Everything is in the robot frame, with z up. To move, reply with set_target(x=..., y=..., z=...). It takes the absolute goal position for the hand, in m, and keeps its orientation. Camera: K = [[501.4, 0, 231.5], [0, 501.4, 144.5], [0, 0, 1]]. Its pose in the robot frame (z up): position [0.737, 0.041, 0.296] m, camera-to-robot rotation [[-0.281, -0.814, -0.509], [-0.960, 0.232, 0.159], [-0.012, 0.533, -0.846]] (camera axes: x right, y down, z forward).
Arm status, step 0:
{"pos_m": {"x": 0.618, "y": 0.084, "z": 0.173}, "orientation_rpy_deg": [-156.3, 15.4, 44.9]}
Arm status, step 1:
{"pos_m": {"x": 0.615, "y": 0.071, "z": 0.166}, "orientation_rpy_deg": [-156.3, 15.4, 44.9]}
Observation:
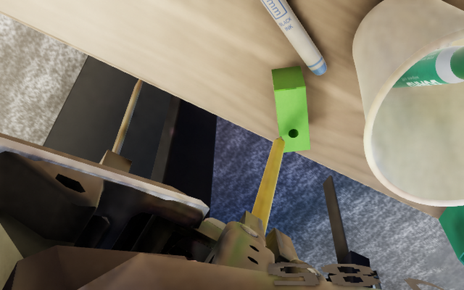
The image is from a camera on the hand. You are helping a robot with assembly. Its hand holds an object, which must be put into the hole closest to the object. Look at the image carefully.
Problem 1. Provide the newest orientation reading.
[-156.3, 15.4, 44.9]
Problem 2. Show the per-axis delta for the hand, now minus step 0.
{"x": -0.003, "y": -0.013, "z": -0.007}
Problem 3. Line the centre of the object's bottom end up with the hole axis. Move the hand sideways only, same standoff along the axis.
set_target(x=0.615, y=0.063, z=0.166)
